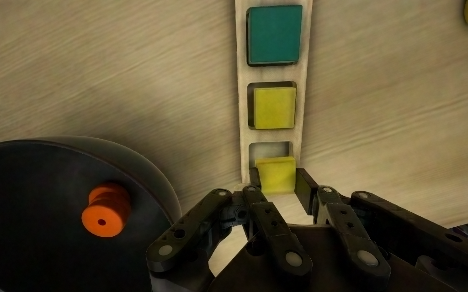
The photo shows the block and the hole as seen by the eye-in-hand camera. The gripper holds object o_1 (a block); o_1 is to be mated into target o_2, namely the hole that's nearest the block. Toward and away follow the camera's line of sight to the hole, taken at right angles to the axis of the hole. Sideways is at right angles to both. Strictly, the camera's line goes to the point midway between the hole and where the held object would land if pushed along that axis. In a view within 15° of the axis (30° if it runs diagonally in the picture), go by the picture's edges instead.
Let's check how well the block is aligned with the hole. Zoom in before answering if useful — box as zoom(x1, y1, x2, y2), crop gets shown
zoom(230, 110, 340, 220)
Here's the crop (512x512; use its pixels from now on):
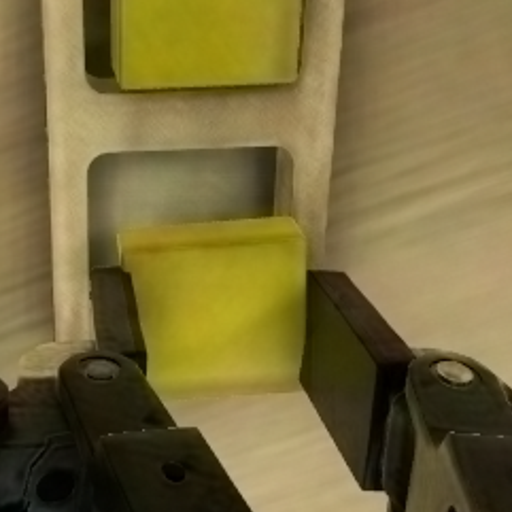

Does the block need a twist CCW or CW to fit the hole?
It needs a 3° twist CW.

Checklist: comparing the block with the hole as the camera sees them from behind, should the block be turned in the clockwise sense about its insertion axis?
Yes

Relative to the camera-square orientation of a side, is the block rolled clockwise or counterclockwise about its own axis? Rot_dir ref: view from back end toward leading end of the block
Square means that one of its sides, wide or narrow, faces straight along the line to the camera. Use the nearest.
Clockwise

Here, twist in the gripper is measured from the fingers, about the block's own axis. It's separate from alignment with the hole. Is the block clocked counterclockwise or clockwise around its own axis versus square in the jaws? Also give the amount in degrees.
Counterclockwise, 6°

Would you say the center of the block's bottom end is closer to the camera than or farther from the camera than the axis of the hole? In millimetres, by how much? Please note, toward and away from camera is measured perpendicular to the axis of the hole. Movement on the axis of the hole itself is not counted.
Farther, 8.4 mm

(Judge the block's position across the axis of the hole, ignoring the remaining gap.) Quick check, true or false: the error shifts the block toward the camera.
False

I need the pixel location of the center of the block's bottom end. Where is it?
(206, 296)

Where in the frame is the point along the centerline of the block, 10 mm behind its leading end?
(215, 322)

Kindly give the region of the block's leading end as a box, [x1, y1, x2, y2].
[116, 213, 292, 373]

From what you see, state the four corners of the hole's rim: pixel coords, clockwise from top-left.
(85, 153), (295, 145), (283, 327), (89, 334)

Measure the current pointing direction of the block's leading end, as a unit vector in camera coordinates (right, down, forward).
[0.03, -0.35, 0.94]

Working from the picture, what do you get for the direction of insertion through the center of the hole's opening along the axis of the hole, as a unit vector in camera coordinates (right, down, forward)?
[0.01, -0.34, 0.94]

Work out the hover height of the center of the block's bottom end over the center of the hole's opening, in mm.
7.0 mm

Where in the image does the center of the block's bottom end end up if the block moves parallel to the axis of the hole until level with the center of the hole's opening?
(200, 279)

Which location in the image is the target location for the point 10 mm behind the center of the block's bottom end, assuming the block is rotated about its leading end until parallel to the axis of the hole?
(217, 322)
